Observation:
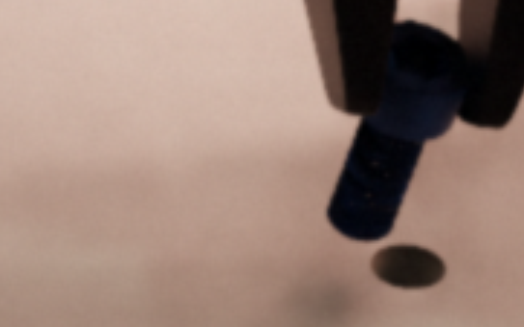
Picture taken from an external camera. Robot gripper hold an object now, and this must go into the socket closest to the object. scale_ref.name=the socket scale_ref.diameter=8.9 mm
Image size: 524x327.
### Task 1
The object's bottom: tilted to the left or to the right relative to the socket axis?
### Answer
Left
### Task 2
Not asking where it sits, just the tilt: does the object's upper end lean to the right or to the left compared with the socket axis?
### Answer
Right
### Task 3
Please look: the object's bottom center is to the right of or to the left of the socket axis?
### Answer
Left
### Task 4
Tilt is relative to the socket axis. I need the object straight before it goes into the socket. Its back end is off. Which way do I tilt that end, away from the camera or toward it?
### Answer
Away from the camera.
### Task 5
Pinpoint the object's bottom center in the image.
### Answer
[358, 220]
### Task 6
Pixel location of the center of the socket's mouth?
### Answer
[407, 266]
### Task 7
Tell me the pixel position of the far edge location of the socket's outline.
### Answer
[410, 245]
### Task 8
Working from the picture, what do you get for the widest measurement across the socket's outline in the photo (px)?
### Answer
74
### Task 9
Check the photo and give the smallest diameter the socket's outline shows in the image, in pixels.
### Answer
43
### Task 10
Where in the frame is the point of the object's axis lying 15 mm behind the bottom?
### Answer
[393, 133]
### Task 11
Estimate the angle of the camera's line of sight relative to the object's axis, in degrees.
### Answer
48
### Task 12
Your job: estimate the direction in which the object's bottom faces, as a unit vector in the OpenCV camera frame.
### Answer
[-0.31, 0.70, 0.64]
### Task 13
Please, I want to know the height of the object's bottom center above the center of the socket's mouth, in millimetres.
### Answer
6.2
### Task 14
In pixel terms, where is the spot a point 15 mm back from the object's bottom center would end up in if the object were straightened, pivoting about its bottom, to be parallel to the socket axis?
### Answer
[371, 118]
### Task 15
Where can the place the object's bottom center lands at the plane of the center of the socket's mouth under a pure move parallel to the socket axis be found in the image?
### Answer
[353, 262]
